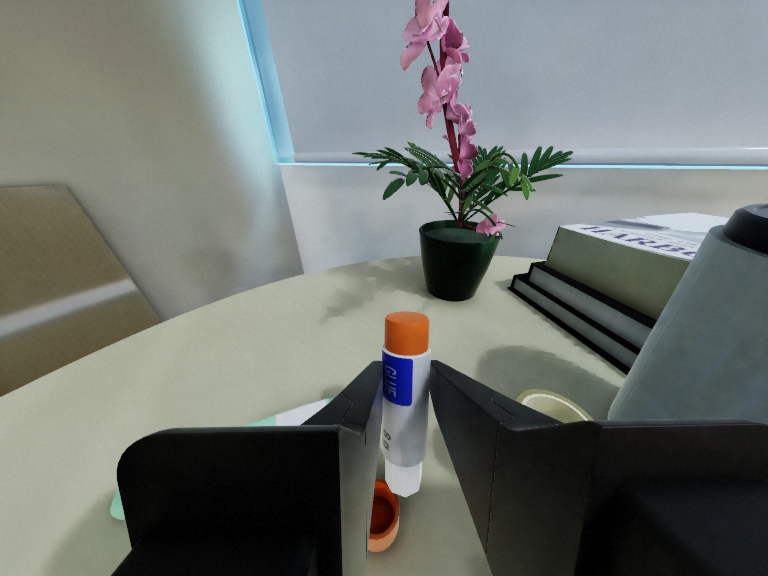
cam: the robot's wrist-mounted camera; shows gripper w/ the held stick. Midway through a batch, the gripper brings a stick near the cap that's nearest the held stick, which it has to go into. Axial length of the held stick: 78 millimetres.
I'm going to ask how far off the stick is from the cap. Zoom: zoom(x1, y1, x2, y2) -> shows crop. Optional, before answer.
zoom(260, 316, 520, 576)
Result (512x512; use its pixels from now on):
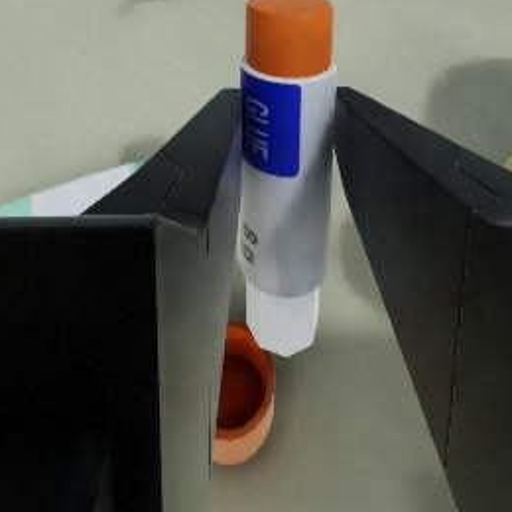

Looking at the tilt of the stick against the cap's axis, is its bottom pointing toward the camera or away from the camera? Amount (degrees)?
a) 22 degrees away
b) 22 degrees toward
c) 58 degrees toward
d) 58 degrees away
b

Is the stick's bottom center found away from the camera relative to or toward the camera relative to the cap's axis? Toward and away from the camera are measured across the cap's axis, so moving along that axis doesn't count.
away
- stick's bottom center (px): (282, 320)
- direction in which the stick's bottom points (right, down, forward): [-0.01, 0.99, 0.16]
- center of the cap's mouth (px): (228, 374)
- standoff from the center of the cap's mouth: 7.9 mm
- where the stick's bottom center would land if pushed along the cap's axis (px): (281, 334)
